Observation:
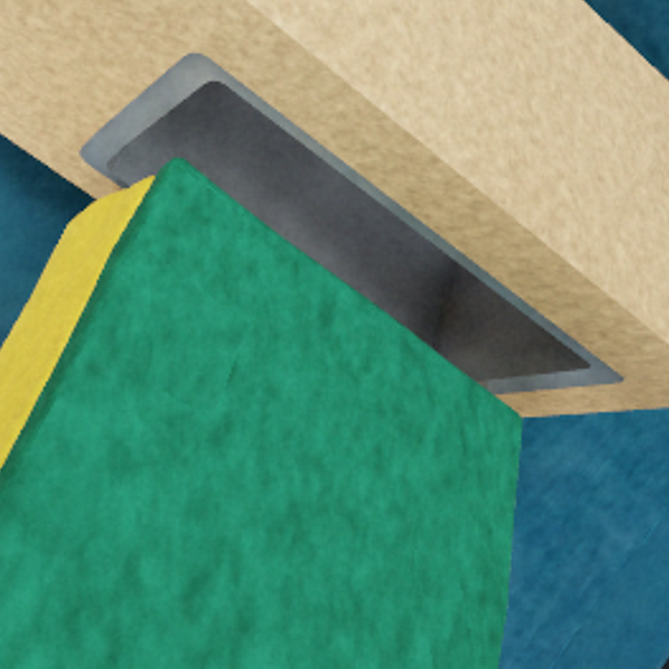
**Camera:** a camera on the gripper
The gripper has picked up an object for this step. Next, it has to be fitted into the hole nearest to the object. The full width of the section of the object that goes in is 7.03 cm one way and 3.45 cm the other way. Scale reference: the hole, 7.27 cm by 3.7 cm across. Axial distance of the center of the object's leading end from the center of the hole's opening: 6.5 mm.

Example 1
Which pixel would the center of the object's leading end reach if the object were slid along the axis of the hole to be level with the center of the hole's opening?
(307, 271)
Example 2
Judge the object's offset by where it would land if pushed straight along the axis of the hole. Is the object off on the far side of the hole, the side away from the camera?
Yes
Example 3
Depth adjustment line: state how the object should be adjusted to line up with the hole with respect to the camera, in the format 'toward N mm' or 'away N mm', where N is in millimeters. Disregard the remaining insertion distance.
toward 6.2 mm
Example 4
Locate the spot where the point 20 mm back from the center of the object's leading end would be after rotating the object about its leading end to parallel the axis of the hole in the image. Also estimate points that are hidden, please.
(250, 435)
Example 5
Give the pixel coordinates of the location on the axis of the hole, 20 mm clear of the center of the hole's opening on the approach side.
(296, 387)
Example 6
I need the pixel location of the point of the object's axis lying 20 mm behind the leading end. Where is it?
(251, 436)
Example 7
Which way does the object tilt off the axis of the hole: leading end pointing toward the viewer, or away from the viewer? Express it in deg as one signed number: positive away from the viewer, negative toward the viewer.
0
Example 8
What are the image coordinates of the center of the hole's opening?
(336, 262)
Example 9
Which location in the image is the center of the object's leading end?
(294, 306)
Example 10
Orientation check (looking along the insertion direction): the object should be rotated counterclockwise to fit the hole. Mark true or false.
True
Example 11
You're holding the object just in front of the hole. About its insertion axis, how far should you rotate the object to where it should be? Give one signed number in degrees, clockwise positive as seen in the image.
-3°
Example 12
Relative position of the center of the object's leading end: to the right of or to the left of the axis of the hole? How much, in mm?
3.9 mm left
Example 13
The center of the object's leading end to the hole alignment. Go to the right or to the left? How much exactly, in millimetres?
3.9 mm right
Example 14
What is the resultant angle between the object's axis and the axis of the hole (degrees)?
1
